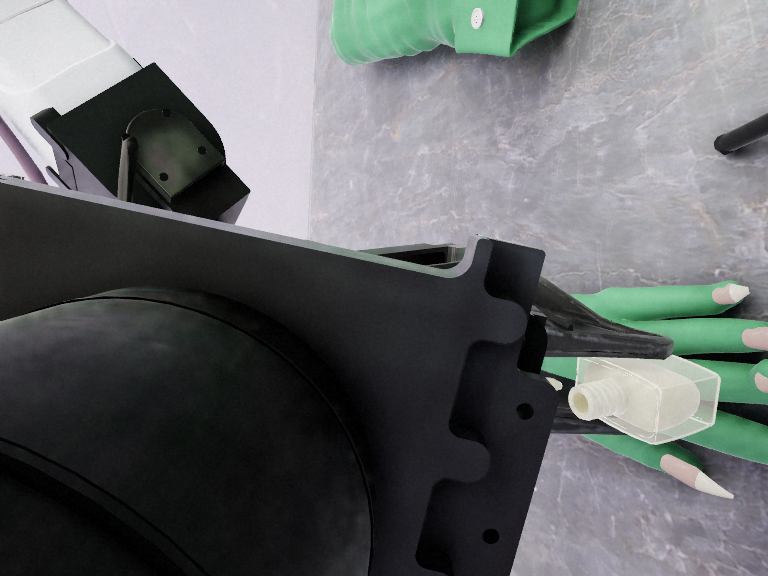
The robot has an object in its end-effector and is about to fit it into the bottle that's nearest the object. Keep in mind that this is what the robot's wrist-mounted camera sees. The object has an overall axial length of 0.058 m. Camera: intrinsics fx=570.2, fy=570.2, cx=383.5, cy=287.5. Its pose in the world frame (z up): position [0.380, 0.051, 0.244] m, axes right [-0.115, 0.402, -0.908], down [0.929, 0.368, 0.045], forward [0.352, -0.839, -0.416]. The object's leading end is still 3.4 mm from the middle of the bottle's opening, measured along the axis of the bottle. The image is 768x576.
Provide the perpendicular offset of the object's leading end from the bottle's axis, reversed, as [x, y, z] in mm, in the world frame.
[3.0, 6.5, 0.0]

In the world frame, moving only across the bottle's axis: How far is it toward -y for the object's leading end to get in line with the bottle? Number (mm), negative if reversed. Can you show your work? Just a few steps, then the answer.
Move toward the bottom of the picture ≈ 6.3 mm, along [0.80, 0.61, 0.00]
Move away from the viewer ≈ -3.3 mm, along [0.61, -0.80, 0.00]
y: 6.3 × 0.61 + -3.3 × -0.8 = 6.5 mm
Answer: -6.5

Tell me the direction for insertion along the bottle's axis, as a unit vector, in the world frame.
[0.00, 0.00, -1.00]

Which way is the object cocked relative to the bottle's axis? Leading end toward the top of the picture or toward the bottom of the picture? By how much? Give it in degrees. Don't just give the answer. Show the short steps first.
Leading end at [560, 385]
10 mm back along its center line: [534, 382]
If it were straight, that would be at [535, 389]
The difference has a component of 7.4 px toward the top of the picture
At about 3.2 px/mm, that's 7.4 / 3.2 = 2.3 mm
Its tail end leans asin(2.3 / 10) = 13° that way, so its leading end points toward the bottom of the picture
Answer: 13 degrees down

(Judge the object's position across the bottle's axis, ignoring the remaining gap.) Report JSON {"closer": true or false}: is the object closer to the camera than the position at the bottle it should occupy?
{"closer": false}

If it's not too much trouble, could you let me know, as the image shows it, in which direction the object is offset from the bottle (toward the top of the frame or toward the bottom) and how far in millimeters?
Toward the top of the frame, 6.3 mm

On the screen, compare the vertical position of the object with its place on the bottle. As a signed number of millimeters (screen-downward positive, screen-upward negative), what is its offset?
-6.3 mm

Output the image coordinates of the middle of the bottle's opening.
[579, 402]

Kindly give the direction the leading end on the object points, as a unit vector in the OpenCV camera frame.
[0.93, 0.17, 0.32]

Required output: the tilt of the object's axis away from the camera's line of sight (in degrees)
53

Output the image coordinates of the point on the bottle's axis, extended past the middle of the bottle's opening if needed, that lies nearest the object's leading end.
[571, 404]

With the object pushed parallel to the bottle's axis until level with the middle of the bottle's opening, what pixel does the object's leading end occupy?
[568, 384]
